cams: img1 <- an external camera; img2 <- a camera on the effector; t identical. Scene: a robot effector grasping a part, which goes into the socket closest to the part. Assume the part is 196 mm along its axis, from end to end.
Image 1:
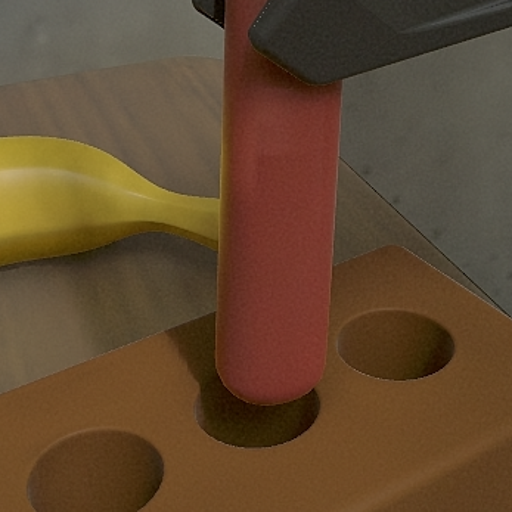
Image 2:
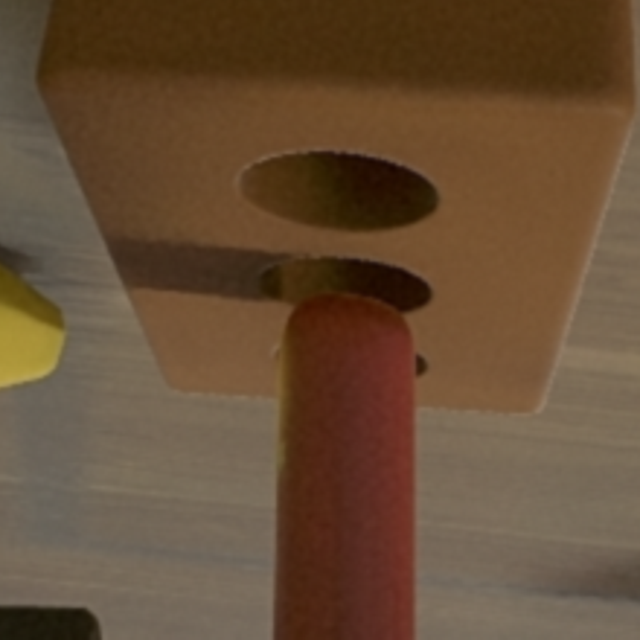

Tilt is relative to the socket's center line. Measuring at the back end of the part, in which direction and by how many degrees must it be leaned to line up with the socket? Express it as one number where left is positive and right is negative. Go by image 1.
+2°
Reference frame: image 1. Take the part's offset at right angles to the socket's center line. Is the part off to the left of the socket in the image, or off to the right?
It's off to the right.
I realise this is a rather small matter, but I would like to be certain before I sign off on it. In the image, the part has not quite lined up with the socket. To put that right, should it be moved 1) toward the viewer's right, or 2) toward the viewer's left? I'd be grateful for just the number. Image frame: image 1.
2
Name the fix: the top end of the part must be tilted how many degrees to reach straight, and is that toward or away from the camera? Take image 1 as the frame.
3 degrees toward the camera
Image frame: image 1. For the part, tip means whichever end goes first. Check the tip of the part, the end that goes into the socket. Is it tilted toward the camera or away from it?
Toward the camera
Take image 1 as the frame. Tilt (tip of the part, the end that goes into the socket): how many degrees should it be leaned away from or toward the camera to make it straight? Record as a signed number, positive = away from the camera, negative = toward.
3°
